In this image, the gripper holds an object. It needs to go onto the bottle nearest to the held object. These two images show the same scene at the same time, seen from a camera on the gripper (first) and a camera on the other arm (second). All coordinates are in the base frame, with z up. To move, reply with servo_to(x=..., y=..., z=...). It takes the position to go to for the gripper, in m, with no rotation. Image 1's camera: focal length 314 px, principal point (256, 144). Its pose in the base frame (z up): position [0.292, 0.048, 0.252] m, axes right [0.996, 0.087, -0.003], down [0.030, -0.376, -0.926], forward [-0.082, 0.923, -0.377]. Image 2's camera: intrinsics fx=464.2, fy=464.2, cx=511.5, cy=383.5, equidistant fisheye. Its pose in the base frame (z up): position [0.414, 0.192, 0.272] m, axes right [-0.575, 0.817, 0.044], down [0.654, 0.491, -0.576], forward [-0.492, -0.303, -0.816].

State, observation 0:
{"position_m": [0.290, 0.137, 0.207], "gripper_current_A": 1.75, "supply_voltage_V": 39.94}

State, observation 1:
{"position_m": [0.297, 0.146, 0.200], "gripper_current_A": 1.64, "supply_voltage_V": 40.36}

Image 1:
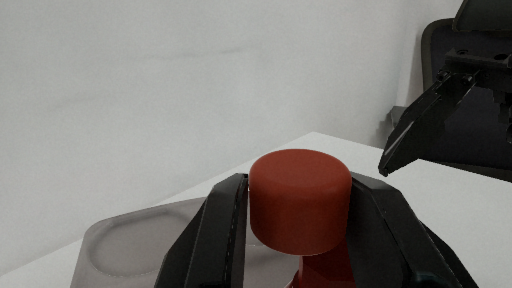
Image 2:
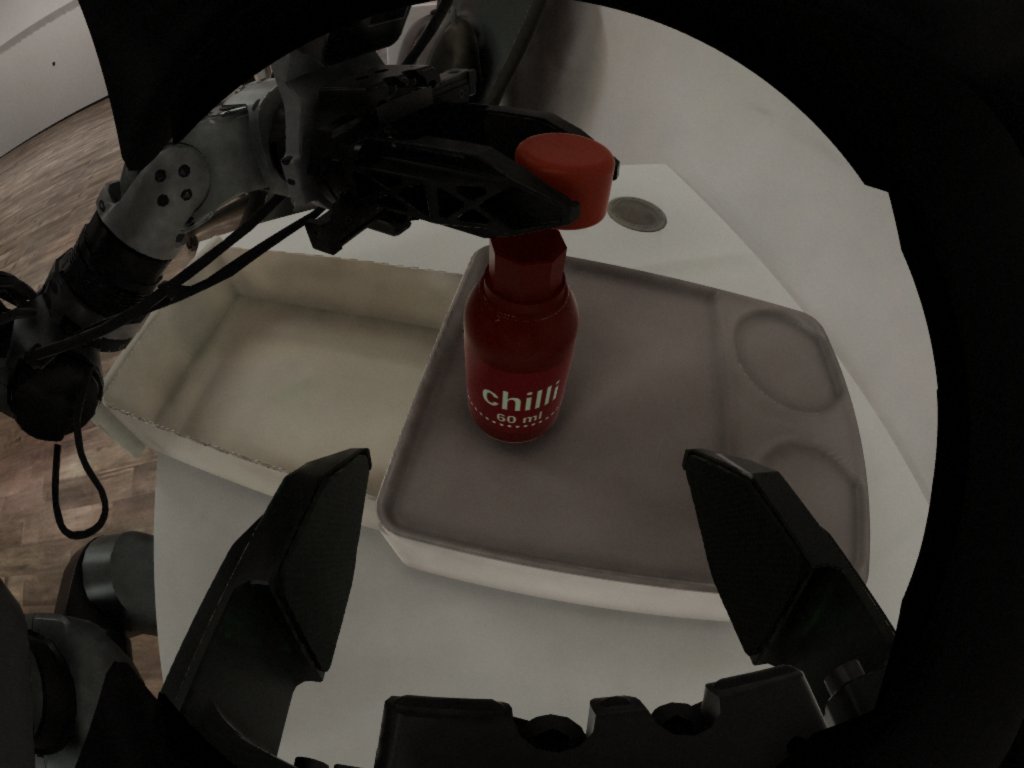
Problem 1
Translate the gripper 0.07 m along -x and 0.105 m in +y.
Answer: servo_to(x=0.227, y=0.251, z=0.200)
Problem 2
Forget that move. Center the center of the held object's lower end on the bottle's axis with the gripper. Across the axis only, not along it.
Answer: servo_to(x=0.310, y=0.143, z=0.200)
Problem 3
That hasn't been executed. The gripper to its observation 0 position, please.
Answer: servo_to(x=0.290, y=0.137, z=0.207)
